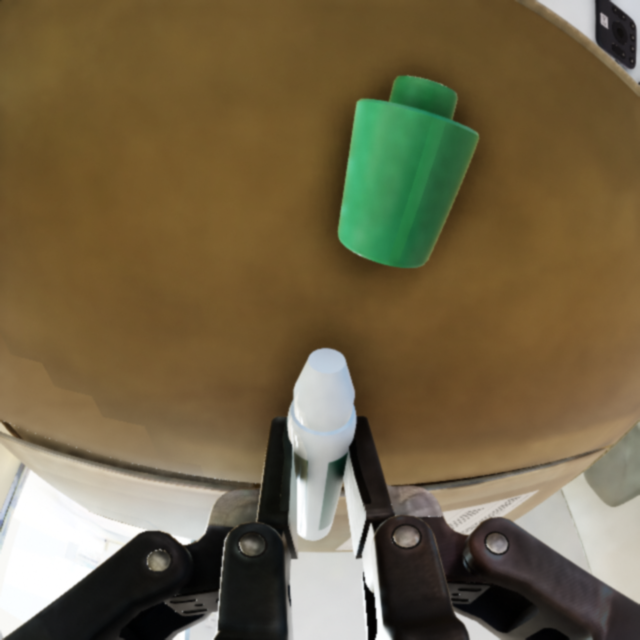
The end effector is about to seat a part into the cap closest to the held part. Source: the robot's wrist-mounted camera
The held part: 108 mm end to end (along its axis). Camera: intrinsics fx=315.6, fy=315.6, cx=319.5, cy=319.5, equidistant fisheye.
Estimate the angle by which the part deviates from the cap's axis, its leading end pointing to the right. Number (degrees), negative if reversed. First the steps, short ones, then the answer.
Leading end at x=326, y=360
50 mm back along its center line: x=317, y=471
If it were straight, that would be at x=297, y=465
The difference has a component of 21.1 px to the right
At about 3.04 px/mm, that's 21.1 / 3.04 = 6.9 mm
Its back end leans asin(6.9 / 50) = 8° that way, so its leading end points to the left
Answer: -8
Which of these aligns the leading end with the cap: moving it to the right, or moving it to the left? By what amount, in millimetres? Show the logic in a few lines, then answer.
Leading end at x=326, y=360, cap at x=383, y=245
Gap along the axis ≈ 27.1 mm
Pushed straight in, it lands at x=358, y=243
Its miss has a component of 24.2 px to the left
Scale that way ≈ 5.92 px/mm
Offset = 24.2 / 5.92 = 4.1 mm
Answer: 4.1 mm right
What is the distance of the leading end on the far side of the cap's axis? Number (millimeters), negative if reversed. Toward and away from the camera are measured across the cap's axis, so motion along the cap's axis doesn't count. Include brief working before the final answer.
Leading end at x=326, y=360, cap at x=383, y=245
Gap along the axis ≈ 27.1 mm
Pushed straight in, it lands at x=358, y=243
Its miss has a component of 4.7 px nearer to the camera
Scale that way ≈ 2.05 px/mm
Offset = 4.7 / 2.05 = 2.3 mm
Answer: -2.3
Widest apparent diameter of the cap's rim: 85 px
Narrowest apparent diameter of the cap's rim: 29 px
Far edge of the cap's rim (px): x=385, y=232
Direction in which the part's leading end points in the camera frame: [0.05, -0.82, -0.57]
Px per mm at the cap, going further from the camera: 2.0
